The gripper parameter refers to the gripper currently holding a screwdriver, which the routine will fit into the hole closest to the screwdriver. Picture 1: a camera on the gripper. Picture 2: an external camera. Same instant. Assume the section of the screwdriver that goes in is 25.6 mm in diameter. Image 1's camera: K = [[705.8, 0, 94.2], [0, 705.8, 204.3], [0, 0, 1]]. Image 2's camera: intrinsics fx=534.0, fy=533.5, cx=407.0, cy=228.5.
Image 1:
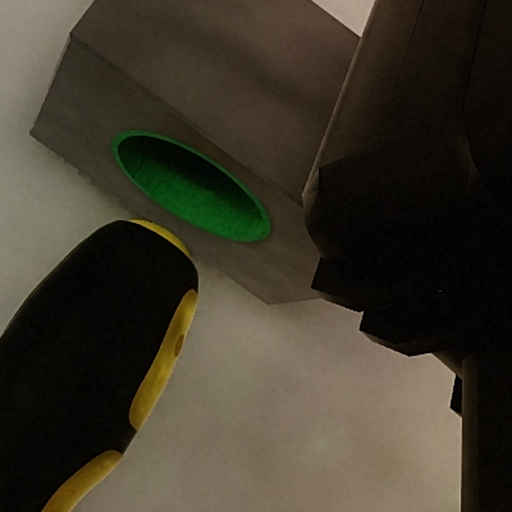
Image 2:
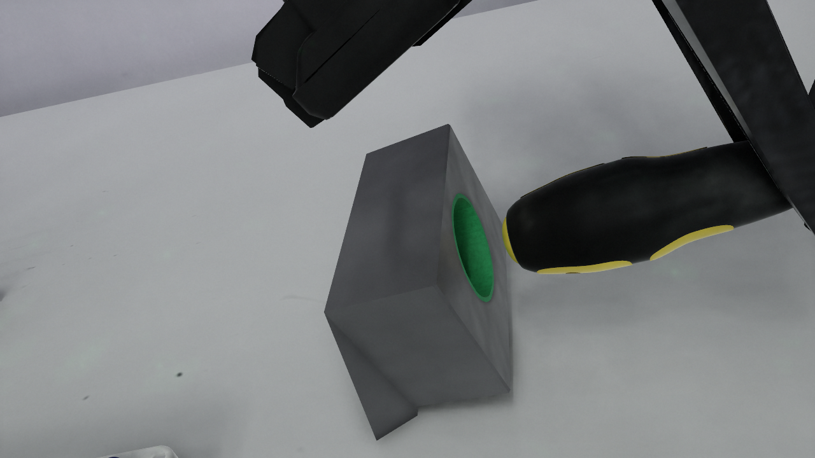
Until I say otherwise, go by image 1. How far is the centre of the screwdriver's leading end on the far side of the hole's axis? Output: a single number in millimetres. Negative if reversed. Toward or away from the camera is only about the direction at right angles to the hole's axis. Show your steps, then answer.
Image 1: leading end at x=165, y=233, hole at x=187, y=188
Image 2: leading end at x=504, y=241, hole at x=474, y=246
Let g be the gap along the axis, d the offset away from image 1's camera, and s the offset to the right in image 1
s ≈ 0.9 mm
In image 1 it looks 8.3 mm out along the axis: 0.93 g + 0.37 d = 8.3
In image 2 it looks 0.8 mm across the axis (down is positive): 0.59 d - 0.81 s = 0.8
Solving: g = 7.9 mm, d = 2.6 mm
Final answer: 2.6
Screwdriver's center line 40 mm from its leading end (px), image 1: x=28, y=445
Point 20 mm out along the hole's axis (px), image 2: x=547, y=227
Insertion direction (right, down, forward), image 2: [-0.88, 0.26, 0.39]
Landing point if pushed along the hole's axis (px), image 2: x=477, y=249
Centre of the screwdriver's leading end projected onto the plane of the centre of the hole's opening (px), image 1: x=189, y=196

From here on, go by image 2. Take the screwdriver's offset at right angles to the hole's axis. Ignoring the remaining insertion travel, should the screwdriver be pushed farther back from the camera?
No.

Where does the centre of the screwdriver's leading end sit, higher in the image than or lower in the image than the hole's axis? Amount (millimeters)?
Lower, 0.8 mm

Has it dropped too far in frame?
Yes
